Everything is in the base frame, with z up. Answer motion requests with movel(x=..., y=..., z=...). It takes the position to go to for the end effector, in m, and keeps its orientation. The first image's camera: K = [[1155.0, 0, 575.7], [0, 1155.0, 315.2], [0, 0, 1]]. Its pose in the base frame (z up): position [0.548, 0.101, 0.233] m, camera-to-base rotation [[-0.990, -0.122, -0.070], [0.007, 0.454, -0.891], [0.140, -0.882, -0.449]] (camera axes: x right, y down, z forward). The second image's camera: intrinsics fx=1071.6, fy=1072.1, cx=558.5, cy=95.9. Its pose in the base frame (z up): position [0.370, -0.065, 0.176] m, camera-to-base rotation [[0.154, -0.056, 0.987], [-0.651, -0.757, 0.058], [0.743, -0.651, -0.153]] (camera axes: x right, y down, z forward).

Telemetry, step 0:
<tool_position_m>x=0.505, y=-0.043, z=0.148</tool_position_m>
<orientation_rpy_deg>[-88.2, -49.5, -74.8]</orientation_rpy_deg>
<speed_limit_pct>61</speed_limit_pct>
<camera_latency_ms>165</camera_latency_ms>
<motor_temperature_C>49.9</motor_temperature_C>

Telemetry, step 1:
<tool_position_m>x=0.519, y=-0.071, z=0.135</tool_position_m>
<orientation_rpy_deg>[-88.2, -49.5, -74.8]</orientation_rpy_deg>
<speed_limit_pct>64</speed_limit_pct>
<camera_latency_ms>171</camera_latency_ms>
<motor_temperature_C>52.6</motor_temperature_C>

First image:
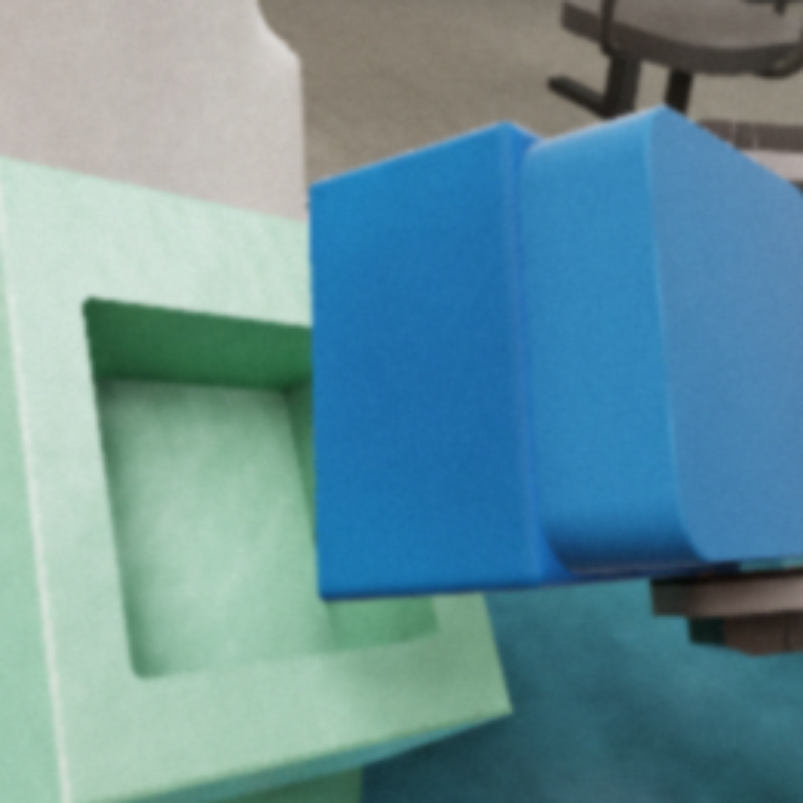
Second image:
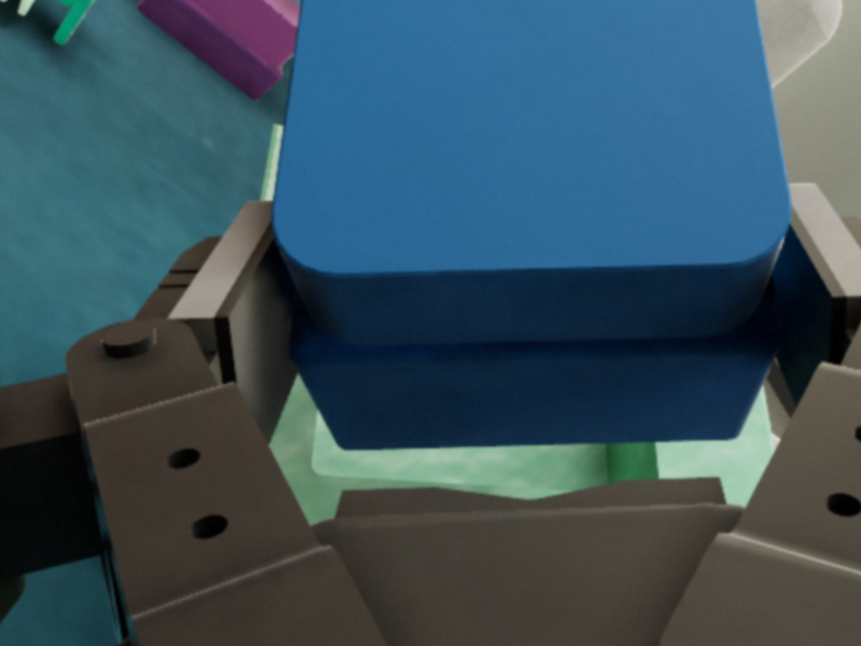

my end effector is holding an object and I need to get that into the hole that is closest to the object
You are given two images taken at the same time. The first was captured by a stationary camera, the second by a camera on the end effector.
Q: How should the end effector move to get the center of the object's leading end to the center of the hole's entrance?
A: movel(x=0.550, y=-0.077, z=0.110)
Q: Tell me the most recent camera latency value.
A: 171 ms
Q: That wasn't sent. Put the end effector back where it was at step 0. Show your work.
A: Now at x=0.519, y=-0.071, z=0.135
Move by x=-0.014, y=0.028, z=0.013
x: 0.519 - 0.014 = 0.505
y: -0.071 + 0.028 = -0.043
z: 0.135 + 0.013 = 0.148
Final answer: movel(x=0.505, y=-0.043, z=0.148)
